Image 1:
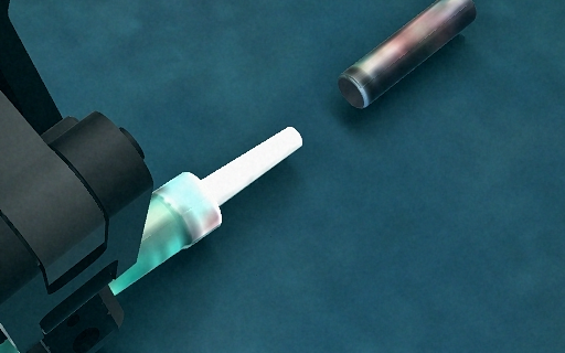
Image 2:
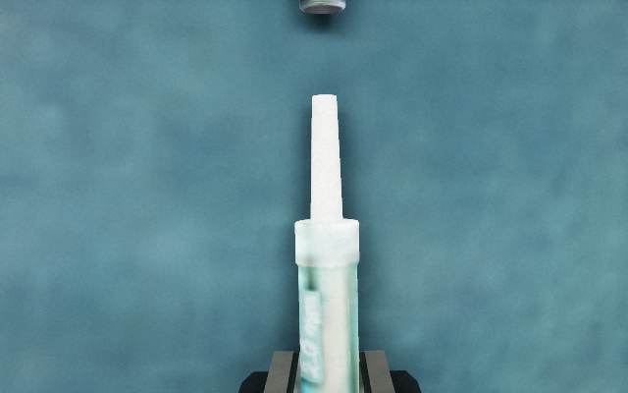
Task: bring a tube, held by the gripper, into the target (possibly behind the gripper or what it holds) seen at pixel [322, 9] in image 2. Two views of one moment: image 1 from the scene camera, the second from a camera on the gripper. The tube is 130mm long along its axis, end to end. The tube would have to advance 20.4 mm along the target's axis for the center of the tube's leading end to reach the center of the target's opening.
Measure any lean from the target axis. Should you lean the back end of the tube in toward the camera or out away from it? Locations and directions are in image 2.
away

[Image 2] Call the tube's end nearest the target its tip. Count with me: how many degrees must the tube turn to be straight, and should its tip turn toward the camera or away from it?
7 degrees, toward the camera.

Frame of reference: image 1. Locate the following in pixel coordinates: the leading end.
[294, 136]

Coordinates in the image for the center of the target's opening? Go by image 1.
[350, 92]

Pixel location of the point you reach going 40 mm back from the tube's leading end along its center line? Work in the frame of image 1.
[171, 219]

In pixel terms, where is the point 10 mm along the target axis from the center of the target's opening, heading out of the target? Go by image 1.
[323, 114]

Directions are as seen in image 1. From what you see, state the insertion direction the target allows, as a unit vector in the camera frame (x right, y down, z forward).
[0.74, -0.59, 0.33]

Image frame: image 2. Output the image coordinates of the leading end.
[324, 96]

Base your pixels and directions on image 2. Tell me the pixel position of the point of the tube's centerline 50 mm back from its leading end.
[328, 297]

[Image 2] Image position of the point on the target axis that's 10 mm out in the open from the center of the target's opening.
[322, 52]

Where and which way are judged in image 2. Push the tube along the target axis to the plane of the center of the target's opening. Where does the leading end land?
[323, 9]

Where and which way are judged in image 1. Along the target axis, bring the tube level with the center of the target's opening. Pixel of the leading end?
[351, 92]
